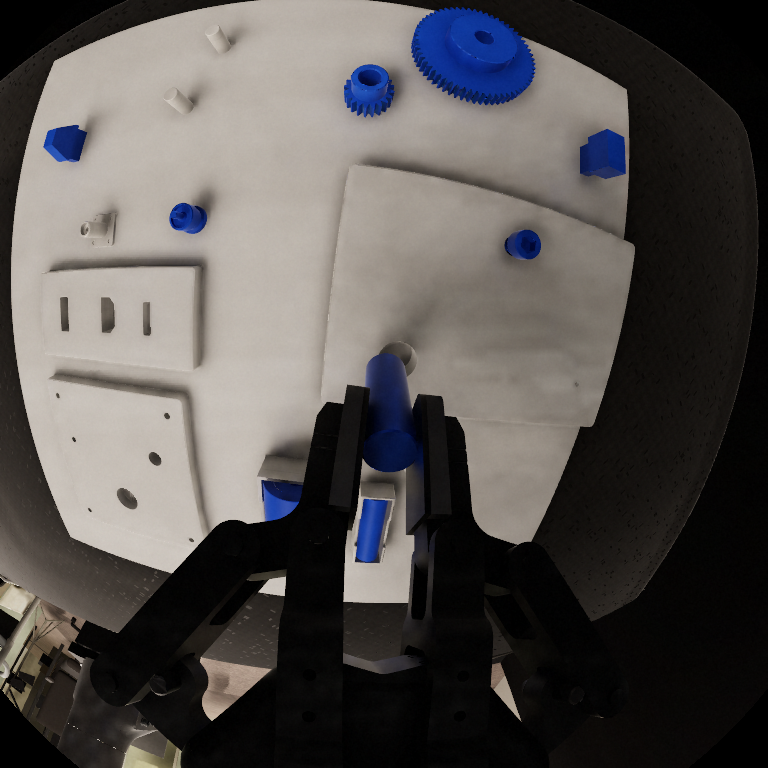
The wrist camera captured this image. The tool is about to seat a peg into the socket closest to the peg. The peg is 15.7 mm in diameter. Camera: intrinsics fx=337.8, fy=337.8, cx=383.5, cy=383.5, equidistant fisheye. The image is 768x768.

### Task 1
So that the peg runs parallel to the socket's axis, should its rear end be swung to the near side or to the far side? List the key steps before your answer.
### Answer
Leading end at (385, 370)
30 mm back along its center line: (387, 413)
If it were straight, that would be at (393, 398)
The difference has a component of 13.2 px to the far side
At about 2.9 px/mm, that's 13.2 / 2.9 = 4.6 mm
Its rear end leans asin(4.6 / 30) = 9° that way, so its leading end points to the near side
Final answer: near side

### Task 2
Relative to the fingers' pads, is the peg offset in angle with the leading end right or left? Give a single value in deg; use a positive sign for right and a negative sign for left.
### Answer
-1

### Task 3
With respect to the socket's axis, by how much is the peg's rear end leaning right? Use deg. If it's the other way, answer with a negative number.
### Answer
-7
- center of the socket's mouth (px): (397, 360)
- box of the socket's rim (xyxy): [378, 341, 416, 378]
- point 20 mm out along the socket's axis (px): (403, 374)
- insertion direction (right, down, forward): [-0.08, -0.33, 0.94]
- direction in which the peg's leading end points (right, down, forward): [-0.02, -0.49, 0.87]
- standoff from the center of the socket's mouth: 11.9 mm
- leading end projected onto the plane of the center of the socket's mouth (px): (383, 362)
